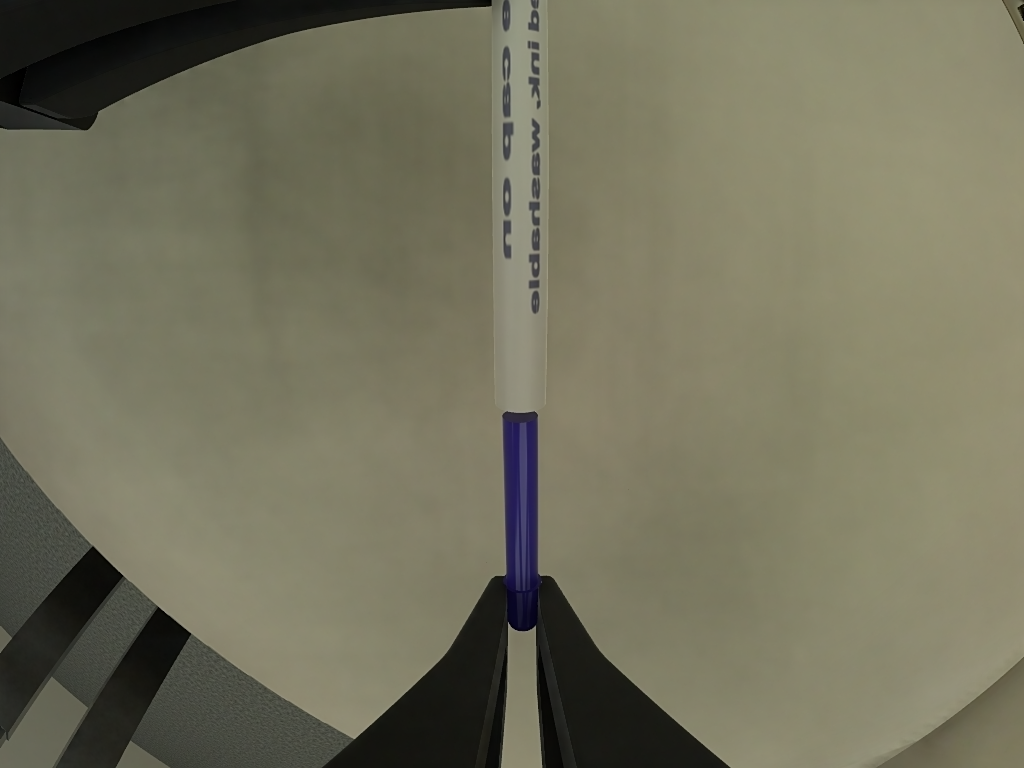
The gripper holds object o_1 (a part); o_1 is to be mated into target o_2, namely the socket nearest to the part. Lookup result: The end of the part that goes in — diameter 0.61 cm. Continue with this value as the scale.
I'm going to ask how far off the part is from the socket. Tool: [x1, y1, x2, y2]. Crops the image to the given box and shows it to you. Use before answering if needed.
[400, 370, 620, 590]
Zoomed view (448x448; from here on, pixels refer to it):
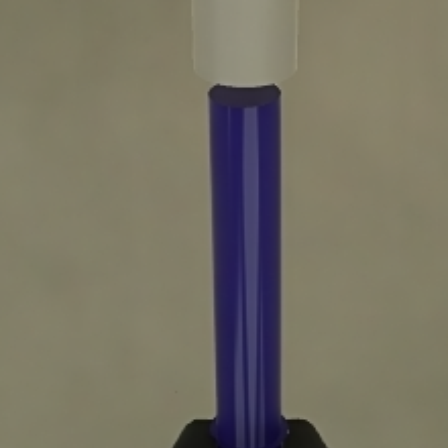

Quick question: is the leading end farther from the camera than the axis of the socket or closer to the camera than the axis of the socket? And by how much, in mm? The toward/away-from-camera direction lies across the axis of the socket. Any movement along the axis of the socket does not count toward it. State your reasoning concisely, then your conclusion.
Leading end at (244, 92), socket at (245, 66)
Gap along the axis ≈ 3.1 mm
Pushed straight in, it lands at (244, 57)
Its miss has a component of 8.9 px farther from the camera
Scale that way ≈ 4.69 px/mm
Offset = 8.9 / 4.69 = 1.9 mm
Answer: Farther, 1.9 mm

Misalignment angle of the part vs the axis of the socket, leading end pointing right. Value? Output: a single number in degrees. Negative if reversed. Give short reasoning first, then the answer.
Leading end at (244, 92)
30 mm back along its center line: (248, 378)
If it were straight, that would be at (243, 377)
The difference has a component of 4.9 px right
At about 10.45 px/mm, that's 4.9 / 10.45 = 0.5 mm
Its back end leans asin(0.5 / 30) = 1° that way, so its leading end points left
Answer: -1
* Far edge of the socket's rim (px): (245, 50)
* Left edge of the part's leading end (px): (207, 93)
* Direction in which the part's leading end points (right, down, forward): [-0.02, -0.94, -0.34]
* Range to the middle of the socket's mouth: 8.0 cm
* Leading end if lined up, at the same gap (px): (245, 102)
